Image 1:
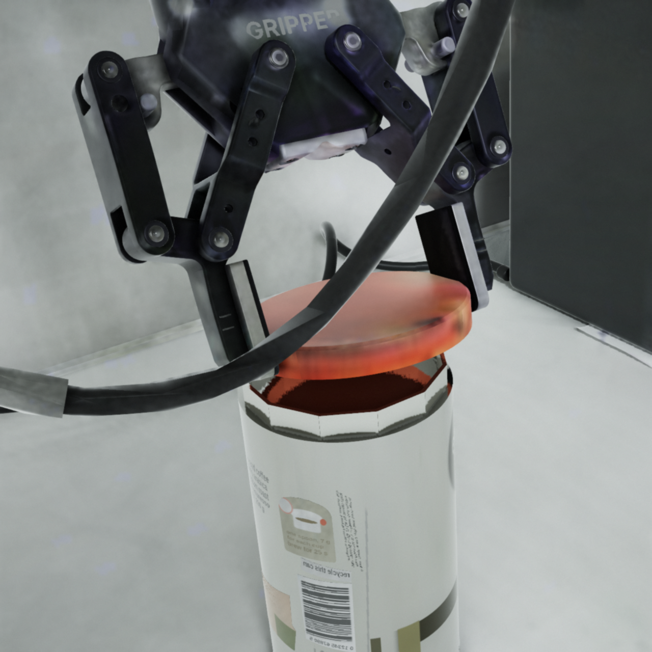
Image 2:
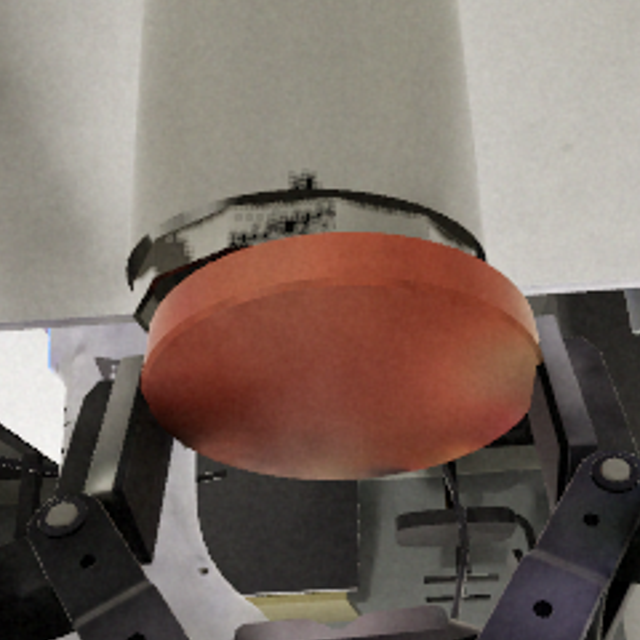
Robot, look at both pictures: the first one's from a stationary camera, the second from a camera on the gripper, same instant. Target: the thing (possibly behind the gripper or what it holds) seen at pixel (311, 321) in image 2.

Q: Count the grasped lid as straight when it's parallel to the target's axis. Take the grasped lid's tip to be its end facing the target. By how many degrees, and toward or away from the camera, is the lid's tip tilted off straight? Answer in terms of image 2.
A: 10 degrees, away from the camera.

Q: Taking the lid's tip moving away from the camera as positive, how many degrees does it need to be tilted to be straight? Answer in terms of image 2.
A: -10°

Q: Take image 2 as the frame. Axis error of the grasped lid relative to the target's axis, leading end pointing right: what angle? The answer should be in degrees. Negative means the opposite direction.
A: 0

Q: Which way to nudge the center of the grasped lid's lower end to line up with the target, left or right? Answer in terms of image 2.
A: Left
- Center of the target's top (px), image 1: [342, 359]
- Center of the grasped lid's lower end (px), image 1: [358, 335]
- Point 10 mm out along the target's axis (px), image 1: [340, 333]
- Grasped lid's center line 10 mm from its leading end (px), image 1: [353, 306]
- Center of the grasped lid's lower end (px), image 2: [344, 353]
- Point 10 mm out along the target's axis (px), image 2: [312, 368]
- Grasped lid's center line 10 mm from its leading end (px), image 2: [346, 397]
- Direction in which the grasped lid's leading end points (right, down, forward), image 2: [-0.06, -0.83, 0.55]
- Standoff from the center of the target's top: 7.2 mm
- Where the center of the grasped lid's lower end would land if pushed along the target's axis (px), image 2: [343, 319]
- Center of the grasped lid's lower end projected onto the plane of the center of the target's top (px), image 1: [359, 354]

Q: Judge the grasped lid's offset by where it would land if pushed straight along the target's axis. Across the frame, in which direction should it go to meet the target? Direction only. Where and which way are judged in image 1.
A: left

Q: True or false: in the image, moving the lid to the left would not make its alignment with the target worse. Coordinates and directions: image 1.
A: True
